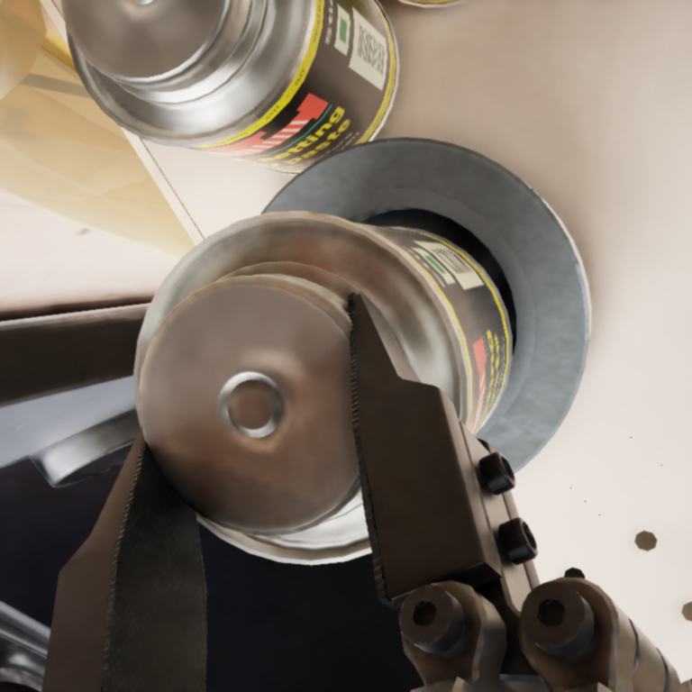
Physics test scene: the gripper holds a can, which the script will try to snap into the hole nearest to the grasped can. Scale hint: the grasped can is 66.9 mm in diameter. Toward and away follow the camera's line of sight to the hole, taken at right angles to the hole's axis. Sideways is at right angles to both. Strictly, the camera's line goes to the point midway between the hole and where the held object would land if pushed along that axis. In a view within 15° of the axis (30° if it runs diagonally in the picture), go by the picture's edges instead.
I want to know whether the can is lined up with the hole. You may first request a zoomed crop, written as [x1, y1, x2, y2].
[120, 140, 550, 570]
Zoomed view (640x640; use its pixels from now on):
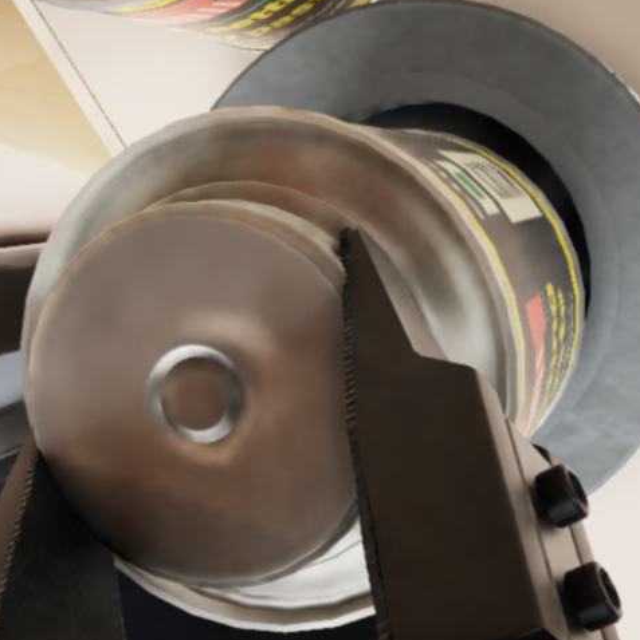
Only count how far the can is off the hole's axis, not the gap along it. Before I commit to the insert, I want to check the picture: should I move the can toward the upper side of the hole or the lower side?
Move it toward the upper side in the picture.
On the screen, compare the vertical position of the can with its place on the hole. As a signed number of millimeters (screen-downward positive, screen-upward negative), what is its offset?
+4.8 mm
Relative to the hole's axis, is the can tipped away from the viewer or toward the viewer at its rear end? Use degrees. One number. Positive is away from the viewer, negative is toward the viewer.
-1
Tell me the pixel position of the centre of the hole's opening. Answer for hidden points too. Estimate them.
(410, 278)
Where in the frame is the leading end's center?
(405, 306)
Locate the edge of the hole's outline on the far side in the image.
(259, 339)
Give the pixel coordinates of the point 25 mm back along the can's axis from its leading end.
(371, 322)
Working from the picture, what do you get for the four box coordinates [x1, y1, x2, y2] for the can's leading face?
[241, 129, 585, 478]
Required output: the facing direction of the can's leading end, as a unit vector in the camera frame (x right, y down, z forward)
[0.29, -0.11, 0.95]
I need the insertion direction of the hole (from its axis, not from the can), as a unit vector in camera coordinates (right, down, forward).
[0.31, -0.11, 0.95]
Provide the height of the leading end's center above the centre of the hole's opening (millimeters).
6.0
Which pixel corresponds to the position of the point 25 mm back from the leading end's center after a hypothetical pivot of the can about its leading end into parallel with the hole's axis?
(368, 323)
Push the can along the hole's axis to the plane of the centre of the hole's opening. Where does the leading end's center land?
(413, 303)
